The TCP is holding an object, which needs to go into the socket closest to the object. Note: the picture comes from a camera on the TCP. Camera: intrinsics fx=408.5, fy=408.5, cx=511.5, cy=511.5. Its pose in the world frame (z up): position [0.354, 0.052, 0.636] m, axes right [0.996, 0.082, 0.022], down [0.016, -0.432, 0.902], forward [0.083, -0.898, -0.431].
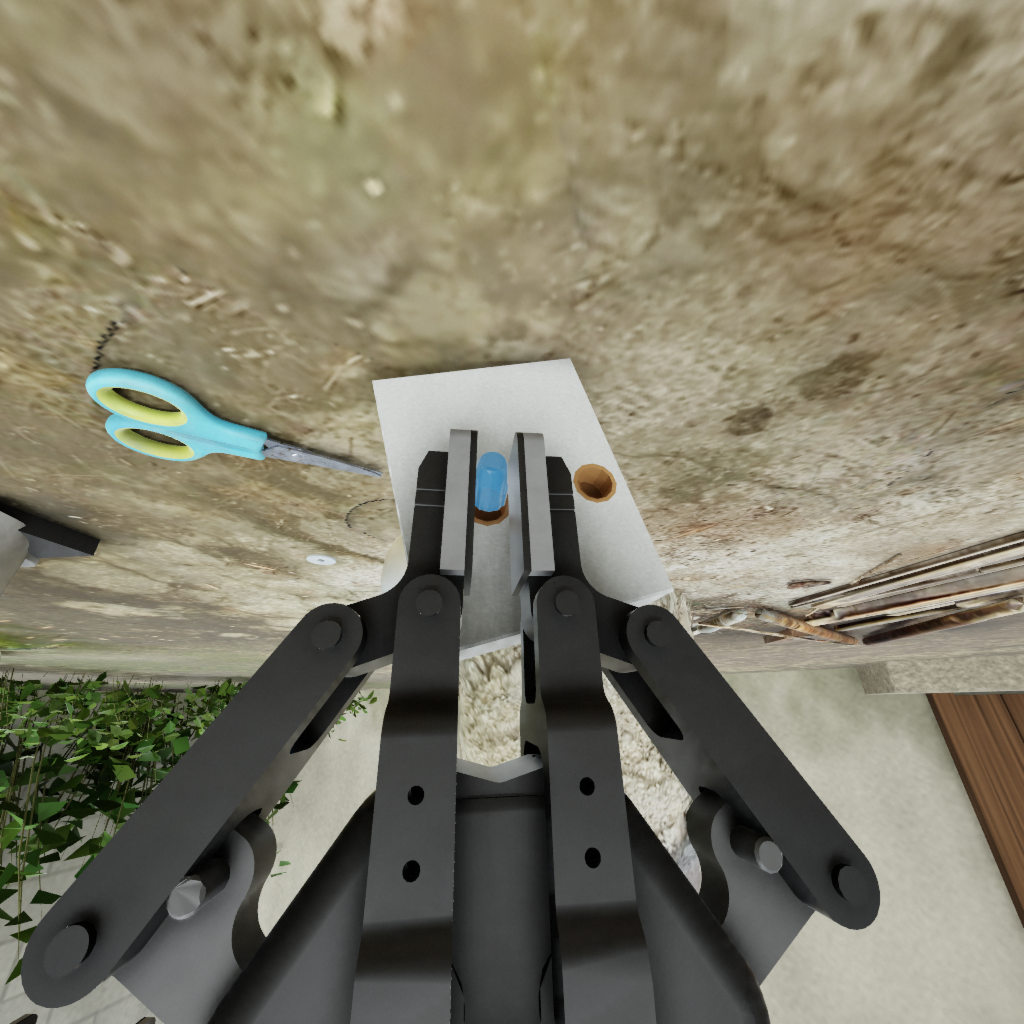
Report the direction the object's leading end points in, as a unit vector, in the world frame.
[-0.05, -0.99, 0.16]
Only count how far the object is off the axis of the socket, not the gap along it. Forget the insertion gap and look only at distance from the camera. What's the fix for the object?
Move it toward the camera.
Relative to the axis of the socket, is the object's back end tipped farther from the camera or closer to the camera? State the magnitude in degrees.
9° farther
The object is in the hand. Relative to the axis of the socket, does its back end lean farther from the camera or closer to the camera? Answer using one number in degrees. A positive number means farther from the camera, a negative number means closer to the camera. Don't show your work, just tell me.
9
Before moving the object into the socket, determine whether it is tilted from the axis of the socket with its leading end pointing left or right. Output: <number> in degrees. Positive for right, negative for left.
2
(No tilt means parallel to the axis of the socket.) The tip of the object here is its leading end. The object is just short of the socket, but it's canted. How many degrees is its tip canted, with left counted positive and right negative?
-2°
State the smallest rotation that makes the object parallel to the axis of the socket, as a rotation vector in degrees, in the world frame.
[9, -1, -1]
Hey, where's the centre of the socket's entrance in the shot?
(487, 503)
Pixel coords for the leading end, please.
(488, 497)
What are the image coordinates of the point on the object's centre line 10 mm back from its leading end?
(490, 477)
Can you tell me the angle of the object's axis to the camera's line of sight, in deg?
37
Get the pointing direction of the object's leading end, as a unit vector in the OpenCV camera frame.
[-0.12, 0.57, 0.81]
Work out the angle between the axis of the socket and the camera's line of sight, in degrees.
27
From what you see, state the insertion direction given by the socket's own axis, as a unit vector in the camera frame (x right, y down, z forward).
[-0.14, 0.43, 0.89]
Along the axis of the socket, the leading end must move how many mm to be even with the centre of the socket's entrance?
2.9 mm
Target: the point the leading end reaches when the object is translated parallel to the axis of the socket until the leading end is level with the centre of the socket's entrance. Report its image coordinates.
(487, 502)
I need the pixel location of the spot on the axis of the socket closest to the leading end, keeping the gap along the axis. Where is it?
(488, 499)
